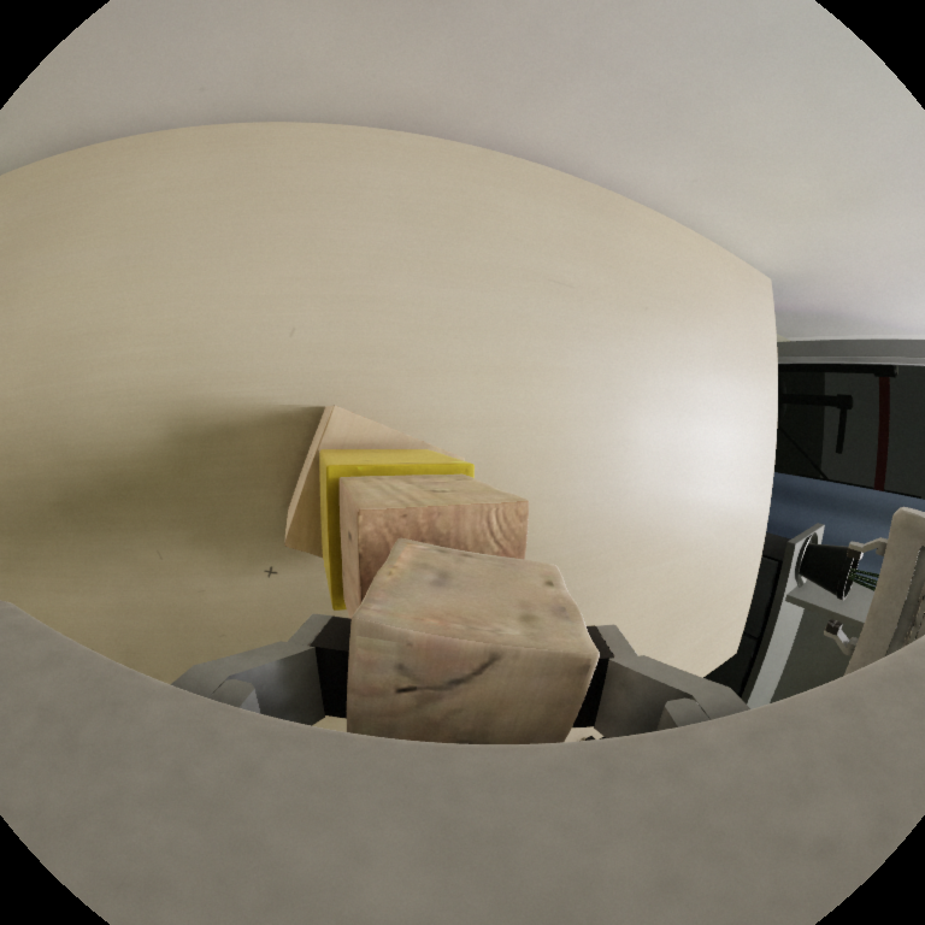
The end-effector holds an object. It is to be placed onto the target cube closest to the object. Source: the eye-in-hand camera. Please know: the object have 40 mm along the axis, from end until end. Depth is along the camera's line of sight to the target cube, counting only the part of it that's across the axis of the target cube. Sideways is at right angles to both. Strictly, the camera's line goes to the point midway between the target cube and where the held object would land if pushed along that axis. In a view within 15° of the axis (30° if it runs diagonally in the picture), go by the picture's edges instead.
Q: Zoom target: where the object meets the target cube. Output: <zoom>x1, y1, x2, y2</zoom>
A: <zoom>180, 420, 650, 890</zoom>
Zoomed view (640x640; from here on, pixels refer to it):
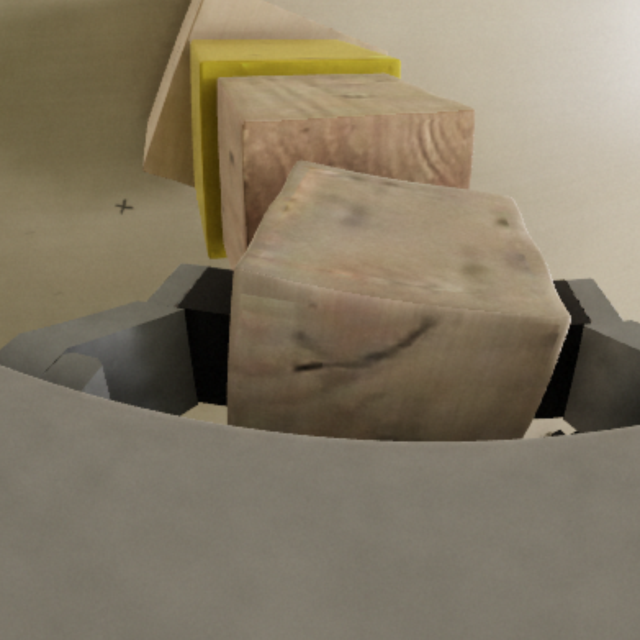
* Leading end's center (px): (387, 272)
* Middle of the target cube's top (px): (365, 231)
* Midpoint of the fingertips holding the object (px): (385, 312)
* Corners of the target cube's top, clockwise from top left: (240, 119), (477, 107), (459, 308), (252, 346)
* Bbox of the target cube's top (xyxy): [240, 107, 477, 346]
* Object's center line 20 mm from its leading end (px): (384, 334)
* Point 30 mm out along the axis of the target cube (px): (431, 304)
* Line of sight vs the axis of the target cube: 32.6°
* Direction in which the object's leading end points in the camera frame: [0.03, -0.13, 0.99]
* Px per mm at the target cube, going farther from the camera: 4.1
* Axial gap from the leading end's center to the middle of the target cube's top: 11.8 mm
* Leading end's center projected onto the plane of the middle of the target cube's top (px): (365, 246)
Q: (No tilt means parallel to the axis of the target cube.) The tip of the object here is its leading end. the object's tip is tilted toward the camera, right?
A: no
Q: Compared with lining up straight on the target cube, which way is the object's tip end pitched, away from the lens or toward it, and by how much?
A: Away from the lens, 14.6°
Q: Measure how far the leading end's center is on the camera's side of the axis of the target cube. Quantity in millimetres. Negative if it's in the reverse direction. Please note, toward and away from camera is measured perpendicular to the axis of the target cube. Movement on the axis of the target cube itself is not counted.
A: -3.2
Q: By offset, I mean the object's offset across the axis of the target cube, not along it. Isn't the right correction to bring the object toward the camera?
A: Yes
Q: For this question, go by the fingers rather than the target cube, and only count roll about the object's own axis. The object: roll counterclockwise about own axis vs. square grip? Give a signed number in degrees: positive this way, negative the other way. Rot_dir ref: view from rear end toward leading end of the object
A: -8.3
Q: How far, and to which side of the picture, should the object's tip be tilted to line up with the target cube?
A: 19.8° to the left
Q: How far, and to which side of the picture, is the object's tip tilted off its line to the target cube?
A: 19.8° to the right
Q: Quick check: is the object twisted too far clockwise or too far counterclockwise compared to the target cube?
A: clockwise
